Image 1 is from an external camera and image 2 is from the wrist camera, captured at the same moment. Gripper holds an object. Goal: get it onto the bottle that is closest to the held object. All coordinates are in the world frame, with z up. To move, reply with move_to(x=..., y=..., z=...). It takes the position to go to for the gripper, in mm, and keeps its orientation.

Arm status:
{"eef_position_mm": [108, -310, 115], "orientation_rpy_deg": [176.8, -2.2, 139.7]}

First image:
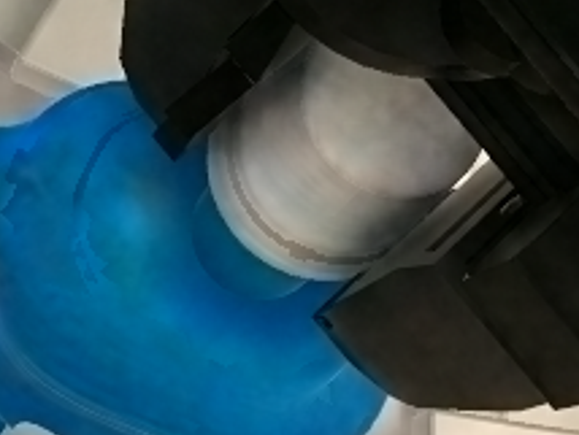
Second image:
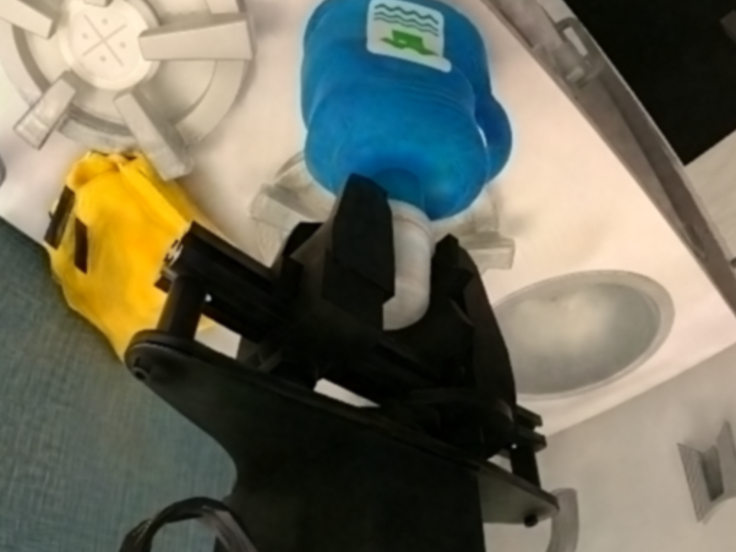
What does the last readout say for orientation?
[176.8, -2.2, 139.7]
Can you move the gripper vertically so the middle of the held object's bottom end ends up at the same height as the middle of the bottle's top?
move_to(x=108, y=-310, z=113)
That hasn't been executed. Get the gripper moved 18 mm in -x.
move_to(x=90, y=-310, z=115)
